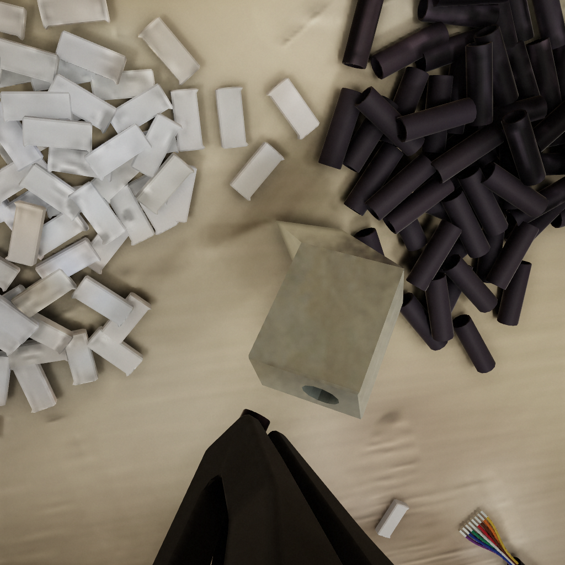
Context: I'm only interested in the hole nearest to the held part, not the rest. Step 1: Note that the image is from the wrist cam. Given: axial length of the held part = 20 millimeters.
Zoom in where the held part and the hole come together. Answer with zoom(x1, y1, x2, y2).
zoom(160, 260, 380, 480)
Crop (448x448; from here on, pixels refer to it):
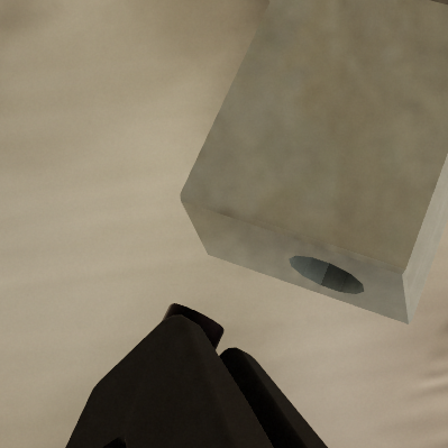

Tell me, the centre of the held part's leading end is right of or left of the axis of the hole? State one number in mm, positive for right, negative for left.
-11.1

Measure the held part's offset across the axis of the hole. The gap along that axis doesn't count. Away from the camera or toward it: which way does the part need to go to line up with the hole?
toward

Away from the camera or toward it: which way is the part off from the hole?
away

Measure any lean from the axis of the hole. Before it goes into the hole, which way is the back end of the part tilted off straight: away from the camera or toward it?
The back end is tilted 4° away from the camera.

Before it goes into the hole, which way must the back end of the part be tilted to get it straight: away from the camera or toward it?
The back end must be tilted 4° toward the camera.

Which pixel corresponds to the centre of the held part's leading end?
(197, 316)

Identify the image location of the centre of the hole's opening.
(326, 275)

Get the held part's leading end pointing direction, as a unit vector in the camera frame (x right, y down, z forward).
[0.42, -0.83, 0.36]

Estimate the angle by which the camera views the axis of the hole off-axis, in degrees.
73 degrees

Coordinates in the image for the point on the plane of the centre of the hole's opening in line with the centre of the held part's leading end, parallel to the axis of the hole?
(227, 249)
